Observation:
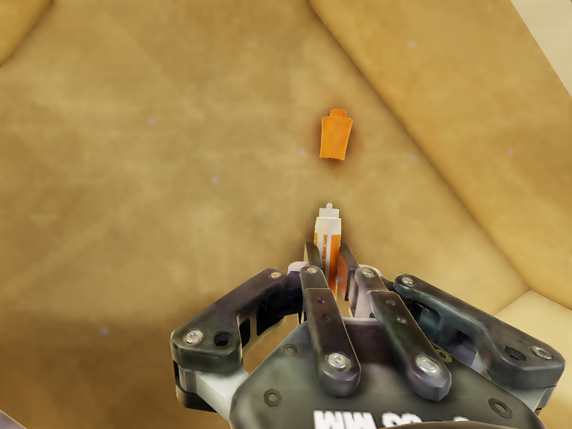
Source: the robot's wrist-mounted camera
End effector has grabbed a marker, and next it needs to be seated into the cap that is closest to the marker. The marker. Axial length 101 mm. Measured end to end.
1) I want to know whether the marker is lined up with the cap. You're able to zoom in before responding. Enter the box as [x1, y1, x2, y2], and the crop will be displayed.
[250, 120, 410, 280]
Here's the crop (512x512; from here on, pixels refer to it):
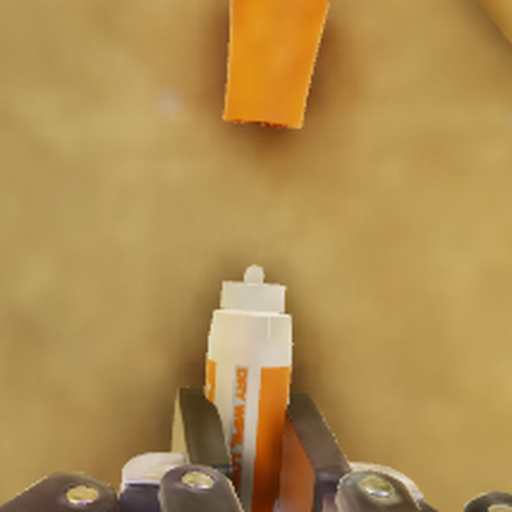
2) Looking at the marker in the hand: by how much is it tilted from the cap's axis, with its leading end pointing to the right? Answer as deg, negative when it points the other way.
-4.3
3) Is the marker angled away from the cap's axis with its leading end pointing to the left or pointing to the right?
Left
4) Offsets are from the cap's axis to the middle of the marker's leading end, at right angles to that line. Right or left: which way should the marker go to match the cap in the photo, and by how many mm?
Left, 2.7 mm
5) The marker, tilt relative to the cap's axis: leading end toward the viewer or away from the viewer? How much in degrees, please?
7.6 deg away
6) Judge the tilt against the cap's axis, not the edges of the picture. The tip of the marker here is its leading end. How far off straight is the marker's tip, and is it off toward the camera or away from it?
7.6°, away from the camera
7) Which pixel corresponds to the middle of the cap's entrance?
(262, 123)
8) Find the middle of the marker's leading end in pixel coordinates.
(255, 265)
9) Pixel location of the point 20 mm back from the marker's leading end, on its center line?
(248, 361)
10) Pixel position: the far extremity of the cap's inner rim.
(262, 124)
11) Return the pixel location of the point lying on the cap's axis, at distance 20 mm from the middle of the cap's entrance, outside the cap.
(247, 222)
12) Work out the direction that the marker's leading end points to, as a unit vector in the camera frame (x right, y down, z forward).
[0.06, -1.00, -0.06]
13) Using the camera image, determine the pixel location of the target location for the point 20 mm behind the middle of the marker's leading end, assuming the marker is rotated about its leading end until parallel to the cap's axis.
(241, 358)
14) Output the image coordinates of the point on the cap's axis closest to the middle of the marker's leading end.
(241, 263)
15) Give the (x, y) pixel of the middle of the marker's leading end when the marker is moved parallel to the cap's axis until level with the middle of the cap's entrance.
(275, 124)
